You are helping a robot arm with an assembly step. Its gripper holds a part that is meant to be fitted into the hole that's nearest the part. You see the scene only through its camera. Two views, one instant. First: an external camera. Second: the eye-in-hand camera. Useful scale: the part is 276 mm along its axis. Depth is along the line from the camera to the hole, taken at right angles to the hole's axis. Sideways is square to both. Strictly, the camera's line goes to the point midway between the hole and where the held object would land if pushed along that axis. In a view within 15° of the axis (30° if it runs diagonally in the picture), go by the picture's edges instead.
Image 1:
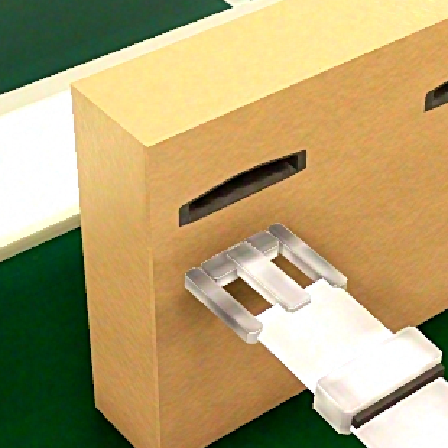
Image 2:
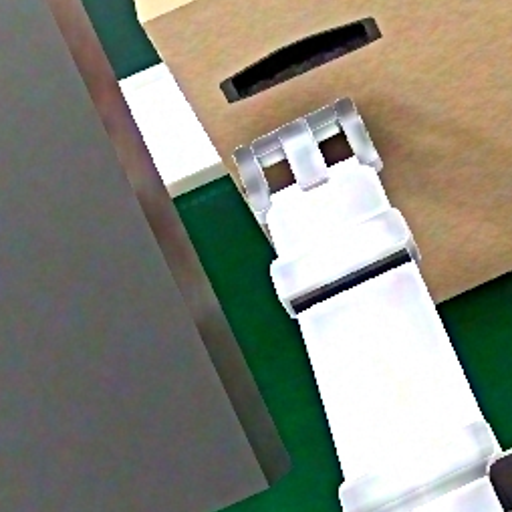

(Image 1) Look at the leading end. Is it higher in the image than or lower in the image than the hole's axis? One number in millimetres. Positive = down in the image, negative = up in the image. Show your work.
Leading end at [230, 248], hole at [244, 184]
Gap along the axis ≈ 3.5 mm
Pushed straight in, it lands at [217, 237]
Its miss has a component of 57.6 px down in the image
Scale that way ≈ 6.11 px/mm
Offset = 57.6 / 6.11 = 9.4 mm
=> 9.4
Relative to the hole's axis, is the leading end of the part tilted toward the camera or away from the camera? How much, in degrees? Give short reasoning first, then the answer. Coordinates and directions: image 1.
If it were straight, the part would be seen about 52° from end-on
It's seen about 55° from end-on
Its tail end leans 55 - 52 = 3° away from the camera, so its leading end points toward the camera
=> Toward, 3°
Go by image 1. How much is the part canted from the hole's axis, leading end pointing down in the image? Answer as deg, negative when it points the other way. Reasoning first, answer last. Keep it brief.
Leading end at [230, 248]
30 mm back along its center line: [347, 357]
If it were straight, that would be at [348, 348]
The difference has a component of 7.7 px down in the image
At about 6.57 px/mm, that's 7.7 / 6.57 = 1.2 mm
Its tail end leans asin(1.2 / 30) = 2° that way, so its leading end points up in the image
=> -2
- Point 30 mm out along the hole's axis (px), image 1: [364, 281]
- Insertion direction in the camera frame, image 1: [-0.66, -0.49, 0.58]
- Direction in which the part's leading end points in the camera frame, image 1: [-0.65, -0.54, 0.54]
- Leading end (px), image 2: [292, 124]
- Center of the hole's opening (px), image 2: [299, 57]
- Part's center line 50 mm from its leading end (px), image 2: [361, 329]
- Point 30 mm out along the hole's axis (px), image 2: [334, 158]
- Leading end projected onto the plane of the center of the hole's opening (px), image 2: [289, 113]
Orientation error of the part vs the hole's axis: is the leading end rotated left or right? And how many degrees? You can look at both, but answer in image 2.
Left, 1°
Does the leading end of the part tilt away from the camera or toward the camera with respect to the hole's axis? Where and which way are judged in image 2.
Toward
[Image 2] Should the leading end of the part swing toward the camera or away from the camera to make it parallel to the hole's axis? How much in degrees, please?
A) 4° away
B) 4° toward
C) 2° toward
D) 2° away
A
